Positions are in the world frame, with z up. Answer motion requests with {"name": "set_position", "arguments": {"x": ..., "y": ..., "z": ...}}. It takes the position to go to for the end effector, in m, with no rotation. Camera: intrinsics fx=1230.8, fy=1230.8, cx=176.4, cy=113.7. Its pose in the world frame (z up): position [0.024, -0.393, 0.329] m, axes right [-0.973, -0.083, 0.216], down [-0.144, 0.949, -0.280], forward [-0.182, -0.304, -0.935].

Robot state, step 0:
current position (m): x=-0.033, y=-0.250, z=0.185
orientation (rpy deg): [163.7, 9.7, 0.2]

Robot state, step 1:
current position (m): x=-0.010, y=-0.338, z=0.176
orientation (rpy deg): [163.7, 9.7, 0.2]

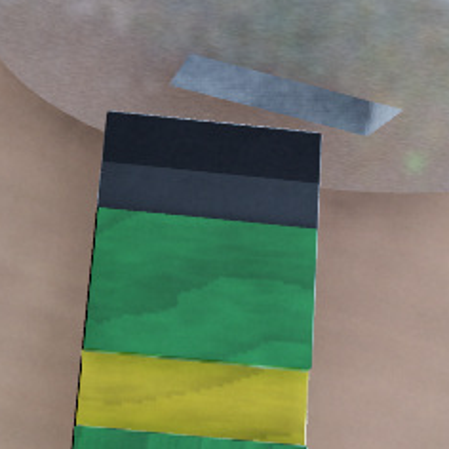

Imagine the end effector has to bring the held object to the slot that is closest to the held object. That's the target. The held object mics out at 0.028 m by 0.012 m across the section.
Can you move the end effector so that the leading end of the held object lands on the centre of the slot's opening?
{"name": "set_position", "arguments": {"x": -0.019, "y": -0.344, "z": 0.178}}
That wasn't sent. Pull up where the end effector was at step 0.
x=-0.033, y=-0.250, z=0.185
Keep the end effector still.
{"name": "set_position", "arguments": {"x": -0.010, "y": -0.338, "z": 0.176}}
